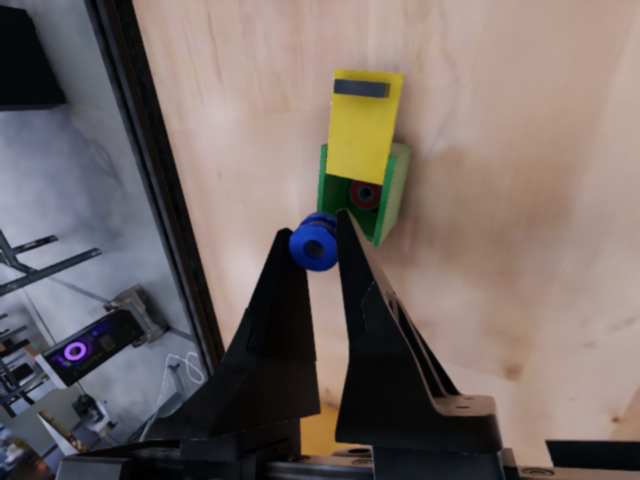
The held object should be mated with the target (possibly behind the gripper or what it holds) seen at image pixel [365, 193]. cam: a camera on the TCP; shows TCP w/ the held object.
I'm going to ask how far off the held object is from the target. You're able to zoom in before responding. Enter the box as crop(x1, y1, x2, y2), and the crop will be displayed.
crop(270, 160, 410, 300)
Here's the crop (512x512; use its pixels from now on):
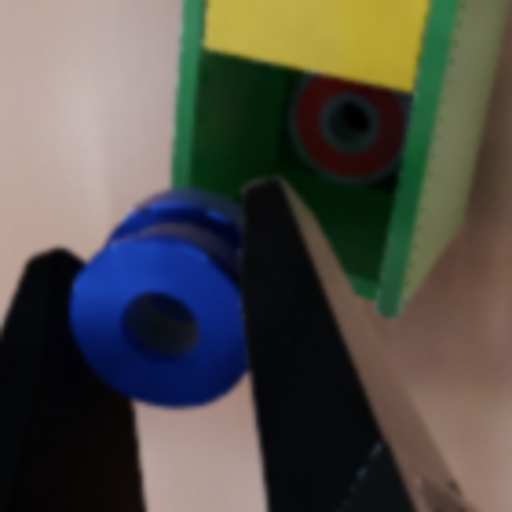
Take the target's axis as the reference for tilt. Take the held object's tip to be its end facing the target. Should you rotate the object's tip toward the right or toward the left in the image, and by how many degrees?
Toward the right, 11°
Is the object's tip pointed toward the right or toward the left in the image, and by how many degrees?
Toward the left, 11°
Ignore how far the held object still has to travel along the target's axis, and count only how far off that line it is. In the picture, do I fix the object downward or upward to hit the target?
Fix it upward in the picture.
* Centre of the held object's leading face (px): (195, 269)
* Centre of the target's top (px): (348, 123)
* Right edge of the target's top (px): (414, 132)
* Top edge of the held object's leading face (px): (195, 187)
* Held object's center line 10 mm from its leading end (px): (170, 310)
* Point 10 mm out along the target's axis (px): (324, 143)
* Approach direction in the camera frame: [0.45, -0.40, 0.80]
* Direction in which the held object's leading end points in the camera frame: [0.27, -0.45, 0.85]
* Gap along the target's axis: 0.0429 m
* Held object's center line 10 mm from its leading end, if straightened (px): (154, 305)
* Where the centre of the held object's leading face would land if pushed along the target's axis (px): (325, 155)
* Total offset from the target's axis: 0.0062 m
